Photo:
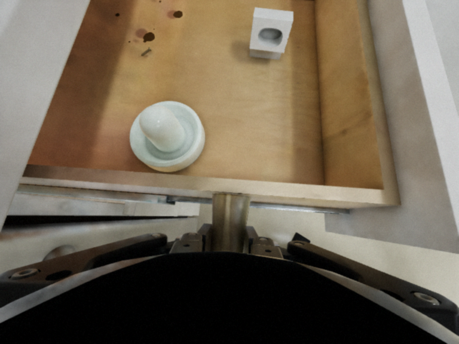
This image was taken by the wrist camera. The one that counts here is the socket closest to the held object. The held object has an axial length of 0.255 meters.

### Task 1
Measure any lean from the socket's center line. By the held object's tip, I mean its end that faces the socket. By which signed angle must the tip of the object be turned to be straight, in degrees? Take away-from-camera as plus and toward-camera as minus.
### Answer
+12.8°

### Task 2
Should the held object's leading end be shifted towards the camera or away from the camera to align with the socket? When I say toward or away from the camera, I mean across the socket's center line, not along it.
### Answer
Towards

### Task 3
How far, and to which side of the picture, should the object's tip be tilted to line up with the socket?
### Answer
3.6° to the right

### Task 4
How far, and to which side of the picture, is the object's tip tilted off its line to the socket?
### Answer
3.6° to the left

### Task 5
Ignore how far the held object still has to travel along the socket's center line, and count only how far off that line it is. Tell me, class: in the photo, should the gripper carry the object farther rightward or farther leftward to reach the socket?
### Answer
It should carry it farther rightward.

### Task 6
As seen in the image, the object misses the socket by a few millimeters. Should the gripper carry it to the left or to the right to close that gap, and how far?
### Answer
To the right, 16.5 mm
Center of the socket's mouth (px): [270, 37]
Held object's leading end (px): [231, 195]
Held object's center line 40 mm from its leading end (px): [226, 245]
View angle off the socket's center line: 24.1°
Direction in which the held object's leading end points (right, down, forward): [0.10, -0.96, 0.25]
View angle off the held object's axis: 83.0°

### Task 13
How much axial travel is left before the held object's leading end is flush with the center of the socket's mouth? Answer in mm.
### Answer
Can't tell exactly from this far: roughly 212 to 243 mm. A closer look would help.
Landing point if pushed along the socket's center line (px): [256, 48]
